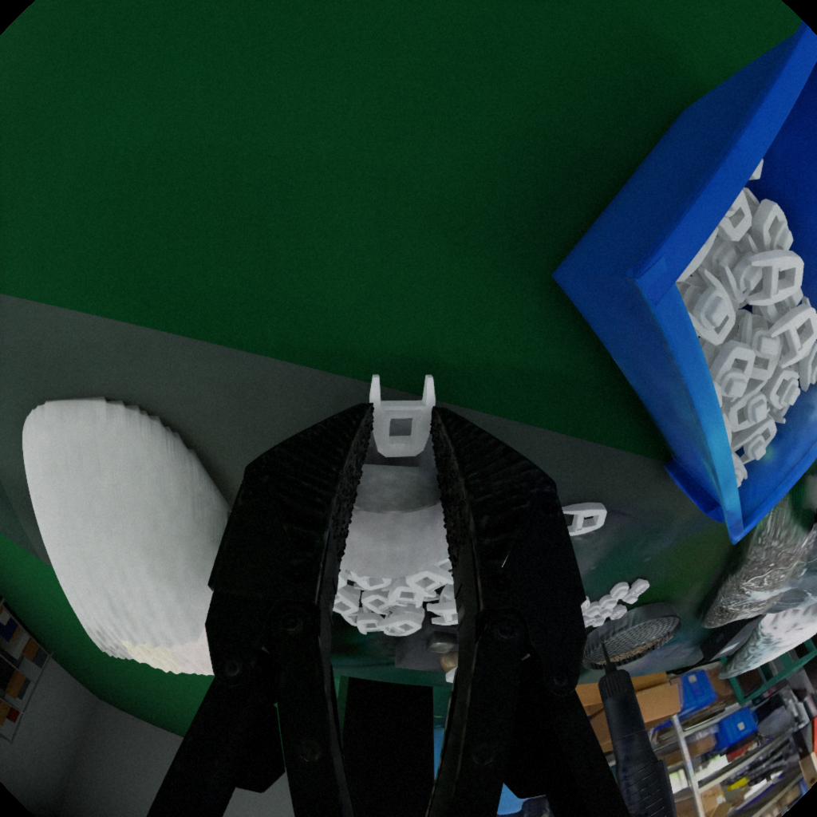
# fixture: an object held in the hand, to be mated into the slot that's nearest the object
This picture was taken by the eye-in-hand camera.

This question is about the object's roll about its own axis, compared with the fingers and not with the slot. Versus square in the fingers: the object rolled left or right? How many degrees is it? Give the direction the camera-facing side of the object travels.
right, 9°
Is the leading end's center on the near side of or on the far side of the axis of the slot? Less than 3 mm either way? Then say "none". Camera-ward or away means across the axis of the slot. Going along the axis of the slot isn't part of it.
none
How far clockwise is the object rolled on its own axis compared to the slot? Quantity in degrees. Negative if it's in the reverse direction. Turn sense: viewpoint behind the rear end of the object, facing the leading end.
-10
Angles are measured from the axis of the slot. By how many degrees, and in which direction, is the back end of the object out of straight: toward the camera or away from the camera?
7°, away from the camera
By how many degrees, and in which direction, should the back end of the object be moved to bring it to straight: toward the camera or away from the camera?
7°, toward the camera
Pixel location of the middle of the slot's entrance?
(387,456)
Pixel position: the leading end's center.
(399,453)
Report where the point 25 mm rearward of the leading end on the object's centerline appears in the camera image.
(402,390)
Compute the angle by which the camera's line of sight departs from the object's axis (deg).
61°
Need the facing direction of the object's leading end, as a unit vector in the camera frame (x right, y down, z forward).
[-0.06, 0.93, 0.37]
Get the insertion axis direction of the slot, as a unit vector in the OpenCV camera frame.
[-0.06, 0.87, 0.49]
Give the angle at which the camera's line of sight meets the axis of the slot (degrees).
54°
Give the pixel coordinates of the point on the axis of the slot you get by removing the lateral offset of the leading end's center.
(387,452)
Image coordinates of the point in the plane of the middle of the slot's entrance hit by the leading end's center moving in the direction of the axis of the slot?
(399,457)
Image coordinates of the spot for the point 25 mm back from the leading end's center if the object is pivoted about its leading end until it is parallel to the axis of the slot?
(403,394)
